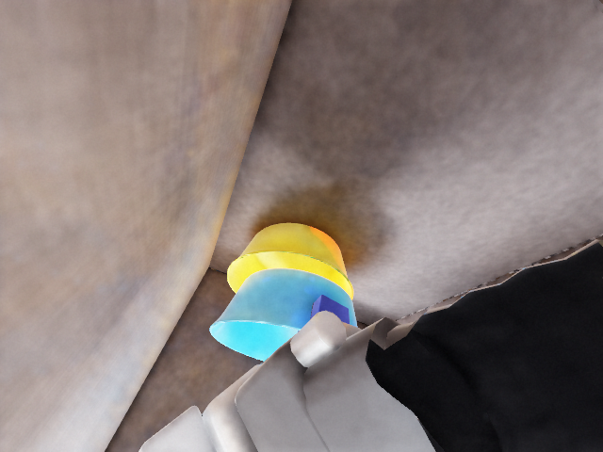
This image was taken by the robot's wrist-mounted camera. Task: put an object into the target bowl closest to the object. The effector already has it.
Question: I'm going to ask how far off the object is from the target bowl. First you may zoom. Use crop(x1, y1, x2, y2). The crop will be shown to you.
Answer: crop(160, 170, 440, 450)
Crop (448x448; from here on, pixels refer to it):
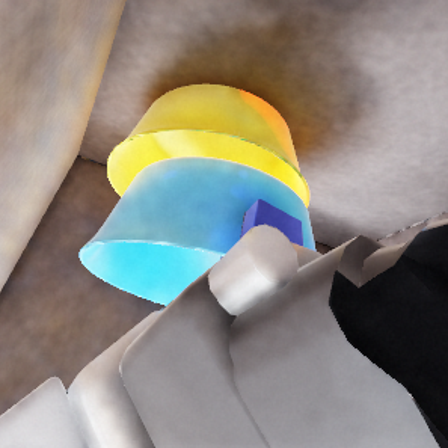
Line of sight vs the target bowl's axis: 61.1 degrees
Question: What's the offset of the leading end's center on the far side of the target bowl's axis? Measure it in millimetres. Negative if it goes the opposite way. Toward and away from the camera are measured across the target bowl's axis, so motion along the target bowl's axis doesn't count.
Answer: -4.9
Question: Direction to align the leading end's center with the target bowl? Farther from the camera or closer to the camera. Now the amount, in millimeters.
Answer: Farther, 4.9 mm
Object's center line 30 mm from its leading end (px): [208, 257]
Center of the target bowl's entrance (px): [206, 192]
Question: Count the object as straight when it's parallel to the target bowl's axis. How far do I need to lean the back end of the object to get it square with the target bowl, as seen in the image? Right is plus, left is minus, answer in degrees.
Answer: 2.5°
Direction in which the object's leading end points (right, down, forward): [0.18, -0.71, 0.68]
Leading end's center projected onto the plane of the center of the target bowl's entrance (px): [221, 190]
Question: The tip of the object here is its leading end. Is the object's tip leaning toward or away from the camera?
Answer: It's leaning toward the camera.
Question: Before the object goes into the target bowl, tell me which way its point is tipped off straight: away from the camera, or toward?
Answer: Toward
